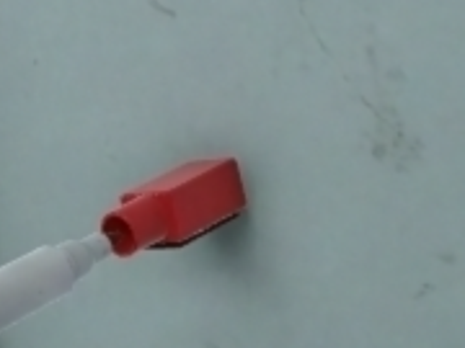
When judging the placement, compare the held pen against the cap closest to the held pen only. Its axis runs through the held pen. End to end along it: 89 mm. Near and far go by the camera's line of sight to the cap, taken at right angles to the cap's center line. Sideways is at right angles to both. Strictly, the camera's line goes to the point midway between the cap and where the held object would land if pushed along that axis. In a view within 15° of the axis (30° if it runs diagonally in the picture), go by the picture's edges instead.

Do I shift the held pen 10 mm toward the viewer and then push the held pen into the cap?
Not yet. That move goes the wrong way. Shift the held pen 10 mm away from the viewer. Then slide it straight in.
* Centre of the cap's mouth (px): [118, 234]
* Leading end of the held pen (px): [119, 235]
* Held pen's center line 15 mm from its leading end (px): [65, 264]
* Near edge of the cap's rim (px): [131, 228]
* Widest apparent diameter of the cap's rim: 39 px
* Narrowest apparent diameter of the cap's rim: 27 px
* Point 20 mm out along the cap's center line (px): [49, 270]
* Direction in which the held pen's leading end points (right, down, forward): [0.63, -0.22, 0.75]

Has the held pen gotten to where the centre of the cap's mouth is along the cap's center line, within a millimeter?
No
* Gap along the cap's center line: 10 mm
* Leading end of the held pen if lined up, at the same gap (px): [85, 252]
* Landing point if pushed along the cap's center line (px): [152, 218]
